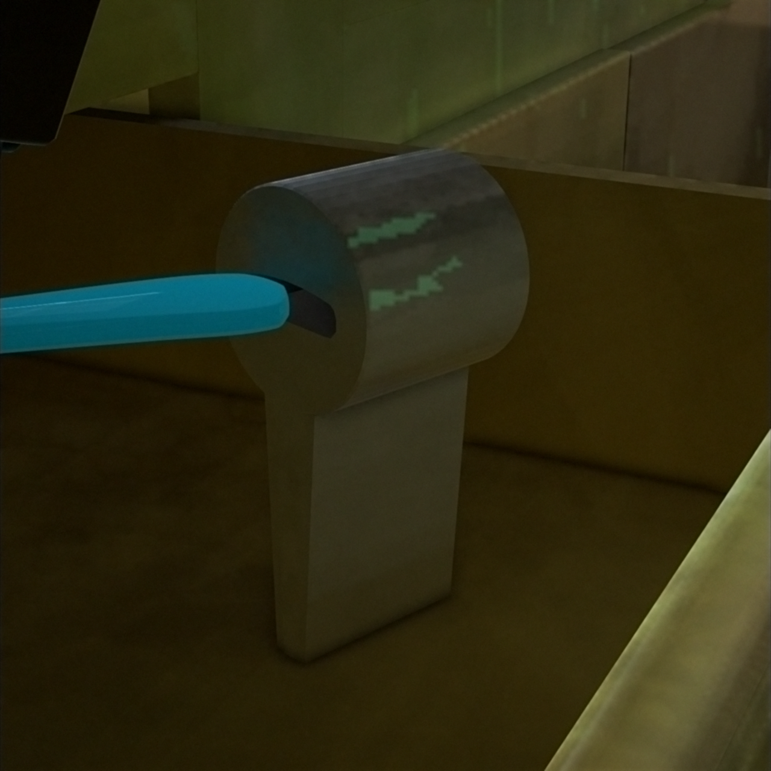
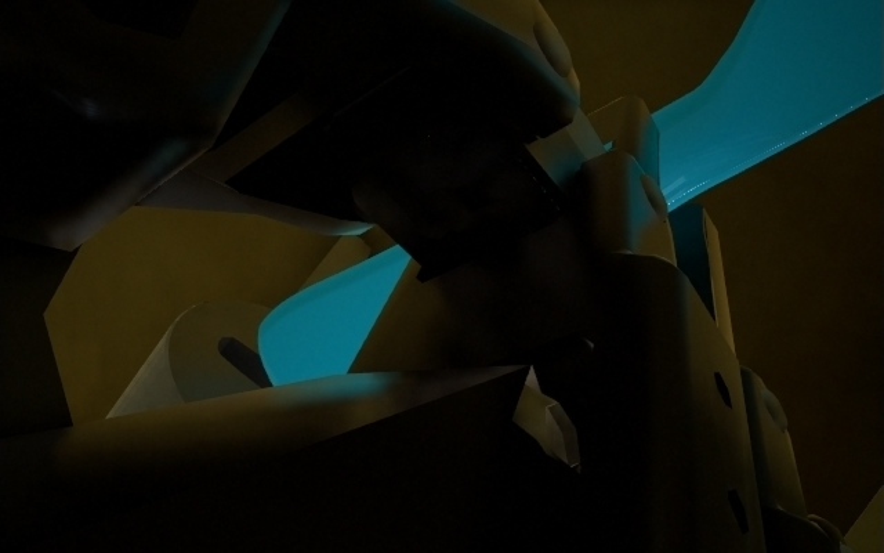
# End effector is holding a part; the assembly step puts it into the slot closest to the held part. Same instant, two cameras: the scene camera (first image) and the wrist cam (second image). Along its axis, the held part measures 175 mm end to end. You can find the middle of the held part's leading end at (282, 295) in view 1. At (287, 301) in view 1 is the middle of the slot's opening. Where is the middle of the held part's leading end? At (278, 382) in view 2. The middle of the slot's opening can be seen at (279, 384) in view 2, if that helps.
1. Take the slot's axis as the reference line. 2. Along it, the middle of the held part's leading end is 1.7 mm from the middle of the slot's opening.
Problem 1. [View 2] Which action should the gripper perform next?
Swing the part's back end 18° left, pivoting on its leading end. Shift the part 1.8 mm away from the camera. Then push it straight in.
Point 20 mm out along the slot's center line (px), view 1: (205, 324)
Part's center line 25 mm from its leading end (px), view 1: (159, 307)
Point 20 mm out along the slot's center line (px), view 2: (335, 316)
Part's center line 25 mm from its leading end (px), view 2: (380, 325)
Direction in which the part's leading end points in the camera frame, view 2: [-0.82, 0.47, 0.34]
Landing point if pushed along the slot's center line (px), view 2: (274, 387)
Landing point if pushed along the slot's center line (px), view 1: (289, 293)
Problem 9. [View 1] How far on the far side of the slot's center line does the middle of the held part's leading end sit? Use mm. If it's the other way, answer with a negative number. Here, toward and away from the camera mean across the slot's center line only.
-1.2
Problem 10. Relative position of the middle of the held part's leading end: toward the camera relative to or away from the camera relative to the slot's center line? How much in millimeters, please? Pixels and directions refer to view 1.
1.2 mm toward
